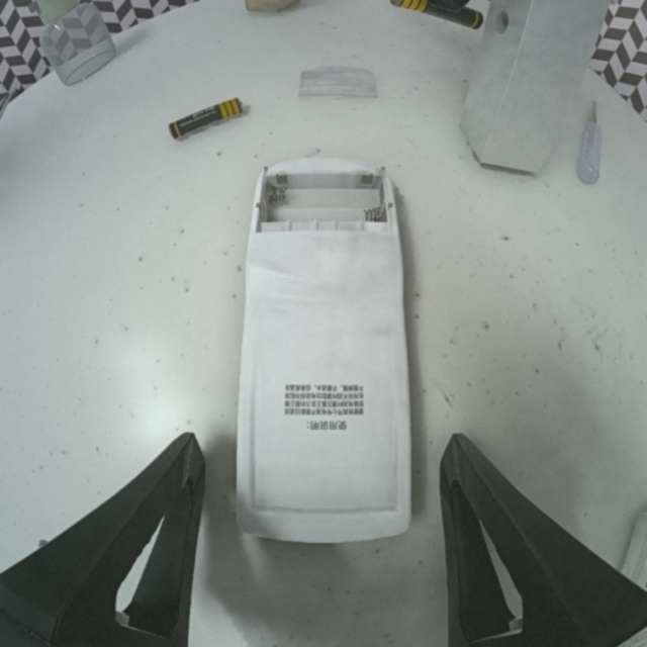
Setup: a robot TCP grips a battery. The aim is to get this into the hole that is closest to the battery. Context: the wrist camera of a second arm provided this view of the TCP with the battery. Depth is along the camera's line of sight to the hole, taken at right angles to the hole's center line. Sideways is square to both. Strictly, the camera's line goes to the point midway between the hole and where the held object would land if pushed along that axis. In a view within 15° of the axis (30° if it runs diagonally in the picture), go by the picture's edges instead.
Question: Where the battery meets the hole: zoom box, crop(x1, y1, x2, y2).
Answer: crop(380, 0, 530, 150)
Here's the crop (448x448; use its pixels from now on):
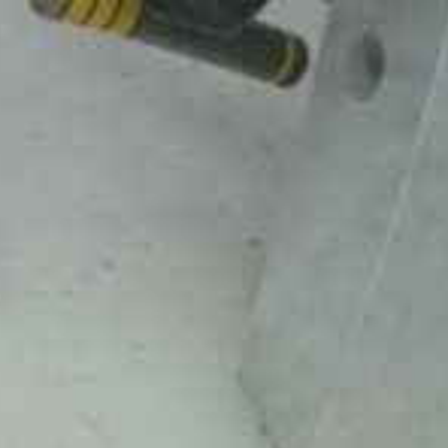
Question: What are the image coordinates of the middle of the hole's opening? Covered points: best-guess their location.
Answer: (364, 67)
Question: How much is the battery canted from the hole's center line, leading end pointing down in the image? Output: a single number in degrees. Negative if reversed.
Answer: 6
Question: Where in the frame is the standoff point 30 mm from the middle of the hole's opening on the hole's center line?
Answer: (176, 19)
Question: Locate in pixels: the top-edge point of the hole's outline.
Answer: (370, 32)
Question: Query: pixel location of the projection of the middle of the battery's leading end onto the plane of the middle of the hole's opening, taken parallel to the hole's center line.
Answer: (342, 77)
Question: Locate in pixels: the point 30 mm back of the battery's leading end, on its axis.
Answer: (125, 7)
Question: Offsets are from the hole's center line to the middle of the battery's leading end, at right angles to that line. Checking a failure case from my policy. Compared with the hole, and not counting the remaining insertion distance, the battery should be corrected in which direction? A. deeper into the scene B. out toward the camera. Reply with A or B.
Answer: B
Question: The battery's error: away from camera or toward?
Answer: Away from the camera.
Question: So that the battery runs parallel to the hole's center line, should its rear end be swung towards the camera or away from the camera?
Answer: away
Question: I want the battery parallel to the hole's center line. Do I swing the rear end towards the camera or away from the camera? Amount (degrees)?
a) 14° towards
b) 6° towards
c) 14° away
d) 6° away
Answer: c
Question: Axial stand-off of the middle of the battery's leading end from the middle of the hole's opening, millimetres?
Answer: 8.6 mm
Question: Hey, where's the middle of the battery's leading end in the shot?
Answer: (293, 63)
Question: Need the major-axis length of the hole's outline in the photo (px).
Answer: 70 px
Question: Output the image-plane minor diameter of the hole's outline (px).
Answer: 37 px
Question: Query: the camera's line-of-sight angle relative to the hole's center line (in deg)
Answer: 63°
